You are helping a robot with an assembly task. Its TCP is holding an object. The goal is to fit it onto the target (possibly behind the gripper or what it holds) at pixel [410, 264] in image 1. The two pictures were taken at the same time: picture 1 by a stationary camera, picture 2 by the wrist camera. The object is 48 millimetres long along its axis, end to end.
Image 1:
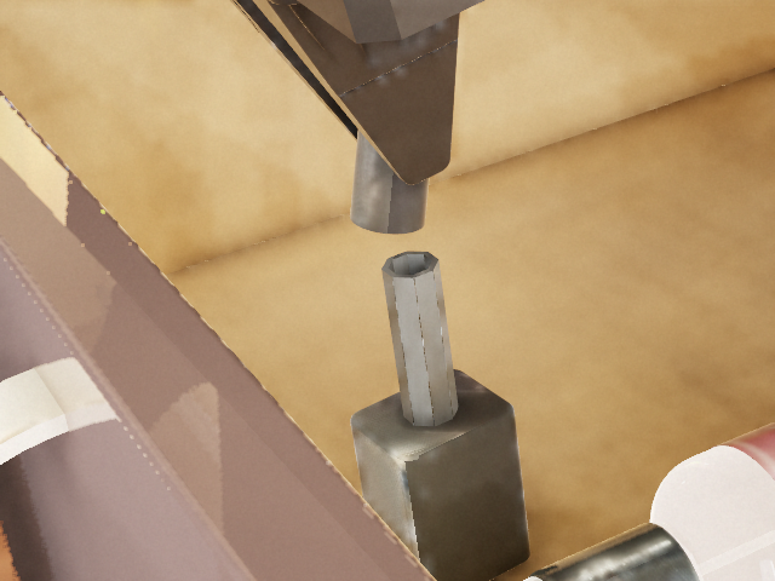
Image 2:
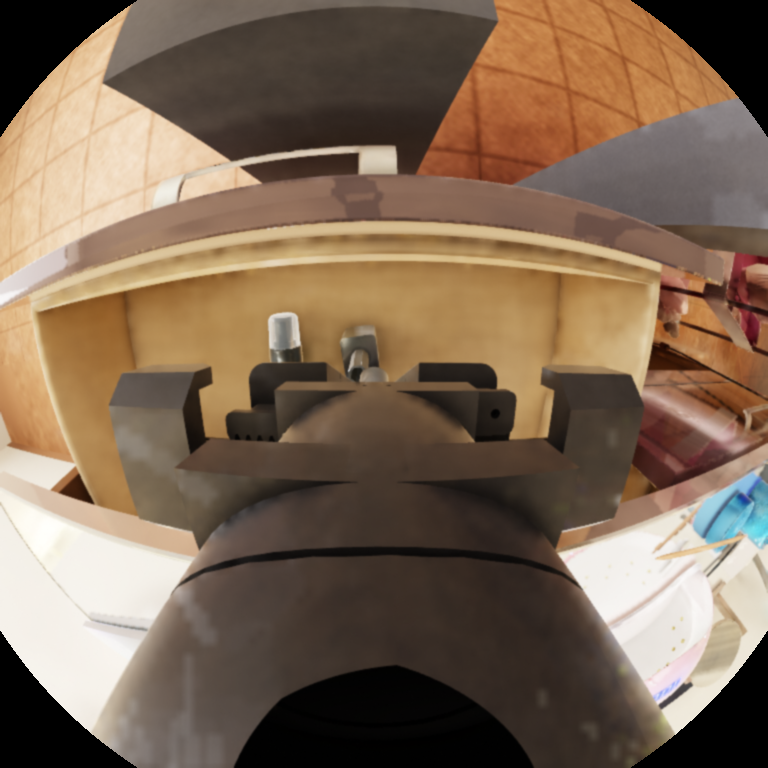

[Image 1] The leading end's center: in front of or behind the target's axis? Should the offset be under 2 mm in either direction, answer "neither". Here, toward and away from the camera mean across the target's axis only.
Behind
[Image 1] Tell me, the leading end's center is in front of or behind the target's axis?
Behind
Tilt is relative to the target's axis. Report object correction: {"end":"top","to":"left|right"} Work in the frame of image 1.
{"end":"top","to":"left"}
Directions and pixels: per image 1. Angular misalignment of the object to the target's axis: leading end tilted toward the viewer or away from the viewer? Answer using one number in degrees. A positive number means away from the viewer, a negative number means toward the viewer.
-4
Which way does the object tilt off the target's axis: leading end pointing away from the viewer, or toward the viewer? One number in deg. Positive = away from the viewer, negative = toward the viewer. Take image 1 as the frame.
-4
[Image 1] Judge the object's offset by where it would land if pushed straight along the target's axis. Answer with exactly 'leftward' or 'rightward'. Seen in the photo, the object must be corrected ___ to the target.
rightward
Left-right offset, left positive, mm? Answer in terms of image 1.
3.6 mm
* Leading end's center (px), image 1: [387, 219]
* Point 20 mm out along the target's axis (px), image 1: [398, 184]
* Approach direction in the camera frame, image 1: [0.13, 0.86, 0.49]
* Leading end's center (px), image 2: [374, 378]
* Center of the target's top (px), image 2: [358, 374]
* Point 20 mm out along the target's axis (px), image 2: [356, 386]
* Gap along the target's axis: 7.2 mm
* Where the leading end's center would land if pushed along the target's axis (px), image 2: [374, 374]
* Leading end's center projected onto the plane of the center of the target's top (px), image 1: [391, 247]
